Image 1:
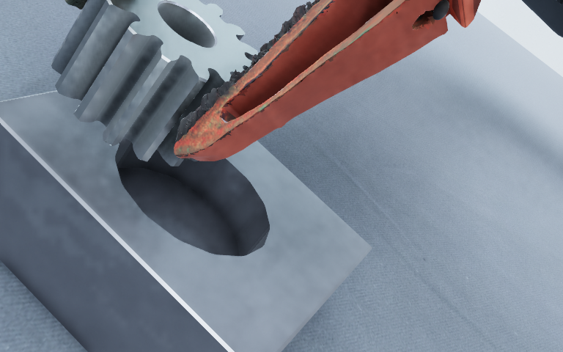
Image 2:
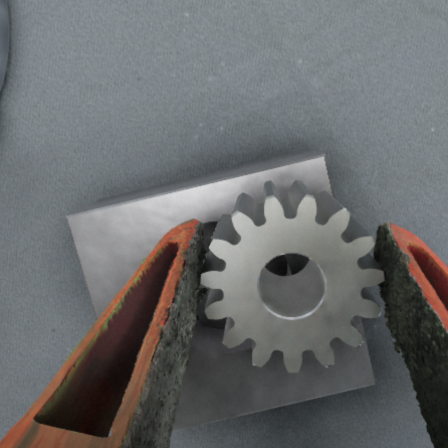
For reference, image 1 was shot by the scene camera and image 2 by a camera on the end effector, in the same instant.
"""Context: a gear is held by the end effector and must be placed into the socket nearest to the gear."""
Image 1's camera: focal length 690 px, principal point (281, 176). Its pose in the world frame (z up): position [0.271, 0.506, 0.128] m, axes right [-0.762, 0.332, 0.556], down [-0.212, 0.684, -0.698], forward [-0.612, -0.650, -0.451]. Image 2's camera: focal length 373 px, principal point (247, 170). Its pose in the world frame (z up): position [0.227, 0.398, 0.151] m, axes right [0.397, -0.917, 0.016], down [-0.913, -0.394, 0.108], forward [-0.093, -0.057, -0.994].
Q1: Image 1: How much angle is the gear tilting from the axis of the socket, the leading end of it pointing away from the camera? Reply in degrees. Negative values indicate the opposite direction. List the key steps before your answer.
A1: If it were straight, the gear would be seen about 61° from end-on
It's seen about 59° from end-on
Its tail end leans 61 - 59 = 2° nearer to the camera, so its leading end points further from the camera
=> 2
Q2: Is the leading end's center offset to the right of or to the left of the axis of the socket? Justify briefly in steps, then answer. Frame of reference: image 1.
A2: Leading end at (134, 102), socket at (196, 188)
Gap along the axis ≈ 13.6 mm
Pushed straight in, it lands at (109, 142)
Its miss has a component of 98.0 px to the left
Scale that way ≈ 3.92 px/mm
Offset = 98.0 / 3.92 = 25.0 mm
=> left
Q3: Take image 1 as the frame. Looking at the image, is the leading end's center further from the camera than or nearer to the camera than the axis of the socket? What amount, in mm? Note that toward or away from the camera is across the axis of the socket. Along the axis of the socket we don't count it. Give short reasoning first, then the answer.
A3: Image 1: leading end at (134, 102), socket at (196, 188)
Image 2: leading end at (284, 250), socket at (224, 288)
Let g be the gap along the axis, d the offset away from image 1's camera, and s the offset to the right in image 1
s ≈ -25.0 mm
In image 1 it looks 8.3 mm out along the axis: 0.85 g + 0.53 d + 0.04 s = 8.3
In image 2 it looks 16.5 mm across the axis (right is positive): 0.64 d - 0.77 s = 16.5
Solving: g = 13.6 mm, d = -4.3 mm
=> nearer, 4.3 mm
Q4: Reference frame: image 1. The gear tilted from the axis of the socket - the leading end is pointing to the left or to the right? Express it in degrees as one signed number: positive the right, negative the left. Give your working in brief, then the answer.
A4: Leading end at (134, 102)
20 mm back along its center line: (176, 40)
If it were straight, that would be at (173, 37)
The difference has a component of 3.9 px to the right
At about 4.44 px/mm, that's 3.9 / 4.44 = 0.9 mm
Its tail end leans asin(0.9 / 20) = 3° that way, so its leading end points to the left
=> -3
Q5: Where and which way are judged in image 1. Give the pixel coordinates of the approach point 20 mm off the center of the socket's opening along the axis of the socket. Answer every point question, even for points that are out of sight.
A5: (236, 133)
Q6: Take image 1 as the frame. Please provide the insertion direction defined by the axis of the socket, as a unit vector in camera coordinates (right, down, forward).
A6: [-0.56, 0.70, 0.45]
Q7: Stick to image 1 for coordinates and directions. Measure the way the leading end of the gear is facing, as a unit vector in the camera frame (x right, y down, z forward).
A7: [-0.59, 0.66, 0.47]
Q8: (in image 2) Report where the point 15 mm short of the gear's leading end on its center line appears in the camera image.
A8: (288, 269)
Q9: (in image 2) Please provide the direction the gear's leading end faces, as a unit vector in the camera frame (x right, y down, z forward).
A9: [0.04, -0.11, 0.99]
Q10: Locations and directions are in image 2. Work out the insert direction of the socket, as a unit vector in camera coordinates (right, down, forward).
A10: [-0.02, -0.11, 0.99]
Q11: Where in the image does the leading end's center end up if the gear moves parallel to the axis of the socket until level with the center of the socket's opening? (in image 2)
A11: (279, 237)
